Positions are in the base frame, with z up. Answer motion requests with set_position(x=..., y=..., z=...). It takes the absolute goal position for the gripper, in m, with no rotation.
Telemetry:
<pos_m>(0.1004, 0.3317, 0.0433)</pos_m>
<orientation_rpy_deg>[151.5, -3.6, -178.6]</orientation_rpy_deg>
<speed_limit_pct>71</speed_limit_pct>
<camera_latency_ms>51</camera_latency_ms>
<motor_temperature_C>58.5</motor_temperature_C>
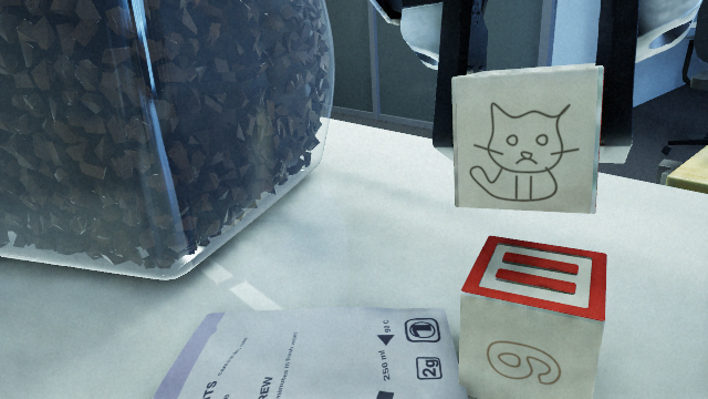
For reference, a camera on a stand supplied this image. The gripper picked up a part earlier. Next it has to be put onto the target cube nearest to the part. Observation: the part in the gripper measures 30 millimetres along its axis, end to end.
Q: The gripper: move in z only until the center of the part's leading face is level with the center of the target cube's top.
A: set_position(x=0.1004, y=0.3317, z=0.0293)

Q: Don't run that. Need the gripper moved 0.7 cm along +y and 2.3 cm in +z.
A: set_position(x=0.1004, y=0.3387, z=0.0663)
